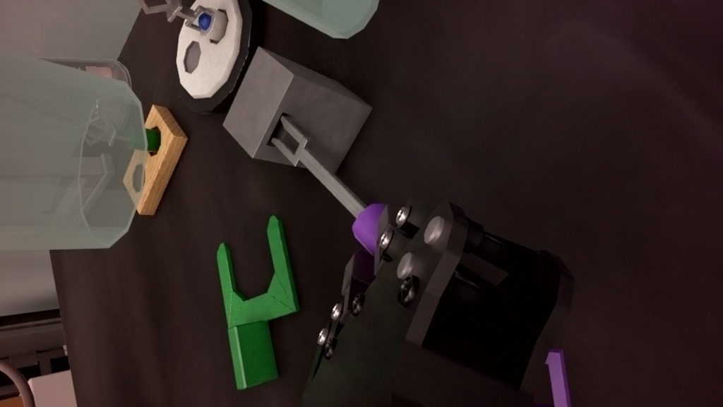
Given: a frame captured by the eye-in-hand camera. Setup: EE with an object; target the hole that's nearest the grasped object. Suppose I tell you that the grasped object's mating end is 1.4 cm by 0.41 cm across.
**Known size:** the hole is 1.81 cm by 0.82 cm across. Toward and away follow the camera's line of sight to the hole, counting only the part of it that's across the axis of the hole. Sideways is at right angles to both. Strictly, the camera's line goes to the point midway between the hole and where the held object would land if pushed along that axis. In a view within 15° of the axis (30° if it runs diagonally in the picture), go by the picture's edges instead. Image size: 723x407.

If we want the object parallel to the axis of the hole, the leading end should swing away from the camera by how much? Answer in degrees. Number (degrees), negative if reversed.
+1
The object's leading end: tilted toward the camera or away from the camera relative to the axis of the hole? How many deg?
Toward, 1°
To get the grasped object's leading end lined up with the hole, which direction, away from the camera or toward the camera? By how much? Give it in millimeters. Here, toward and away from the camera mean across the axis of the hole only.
Away, 2 mm
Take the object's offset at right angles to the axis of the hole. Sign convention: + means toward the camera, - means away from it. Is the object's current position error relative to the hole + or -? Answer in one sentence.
The error is +.
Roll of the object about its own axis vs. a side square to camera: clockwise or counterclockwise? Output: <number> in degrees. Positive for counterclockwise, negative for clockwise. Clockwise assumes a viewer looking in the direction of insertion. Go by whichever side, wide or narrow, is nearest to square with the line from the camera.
+28
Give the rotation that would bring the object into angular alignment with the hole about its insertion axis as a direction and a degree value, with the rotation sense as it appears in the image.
clockwise 5 deg
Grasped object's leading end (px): (279, 129)
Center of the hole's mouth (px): (280, 130)
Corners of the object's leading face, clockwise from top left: (281, 115), (288, 116), (277, 142), (270, 141)
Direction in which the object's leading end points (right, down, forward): [-0.61, -0.60, 0.52]
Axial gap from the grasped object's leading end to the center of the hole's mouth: 1 mm
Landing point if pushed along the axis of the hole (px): (278, 128)
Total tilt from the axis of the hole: 1°
